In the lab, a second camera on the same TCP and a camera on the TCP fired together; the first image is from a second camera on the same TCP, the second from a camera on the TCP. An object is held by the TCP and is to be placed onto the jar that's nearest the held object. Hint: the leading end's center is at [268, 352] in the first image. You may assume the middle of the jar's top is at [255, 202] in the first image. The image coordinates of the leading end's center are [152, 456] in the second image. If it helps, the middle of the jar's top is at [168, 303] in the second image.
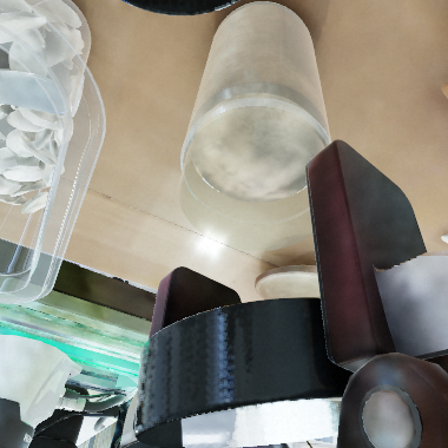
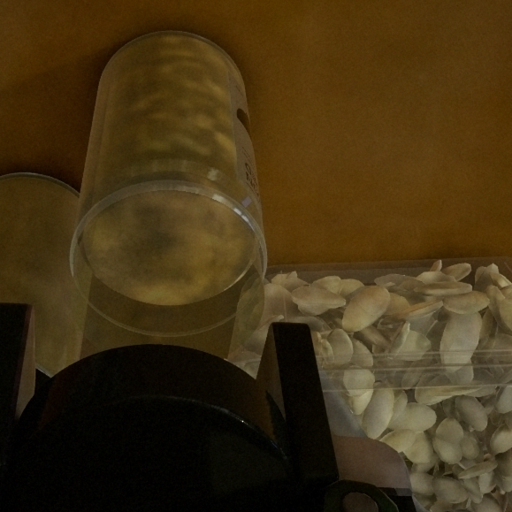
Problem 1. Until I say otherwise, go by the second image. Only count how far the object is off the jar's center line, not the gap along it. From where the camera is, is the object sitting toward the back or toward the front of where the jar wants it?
front
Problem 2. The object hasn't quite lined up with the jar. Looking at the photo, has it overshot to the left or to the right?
It has overshot to the left.
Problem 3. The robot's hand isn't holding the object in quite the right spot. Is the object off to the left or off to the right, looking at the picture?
It's off to the left.
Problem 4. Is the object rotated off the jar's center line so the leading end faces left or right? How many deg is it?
left, 1 degree
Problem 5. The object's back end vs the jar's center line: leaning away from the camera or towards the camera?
towards
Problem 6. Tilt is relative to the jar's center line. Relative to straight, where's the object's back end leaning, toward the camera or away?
It's leaning toward the camera.
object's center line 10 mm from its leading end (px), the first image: [275, 412]
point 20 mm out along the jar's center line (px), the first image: [253, 265]
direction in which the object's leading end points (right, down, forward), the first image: [-0.09, -0.81, 0.58]
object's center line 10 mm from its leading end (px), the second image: [151, 503]
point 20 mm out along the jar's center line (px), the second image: [165, 378]
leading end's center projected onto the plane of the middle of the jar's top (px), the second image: [160, 293]
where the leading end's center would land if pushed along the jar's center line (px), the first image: [268, 204]
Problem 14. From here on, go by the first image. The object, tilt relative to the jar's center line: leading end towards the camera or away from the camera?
towards
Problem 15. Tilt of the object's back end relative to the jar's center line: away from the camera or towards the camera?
away
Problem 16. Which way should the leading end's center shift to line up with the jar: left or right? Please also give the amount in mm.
left, 3.3 mm
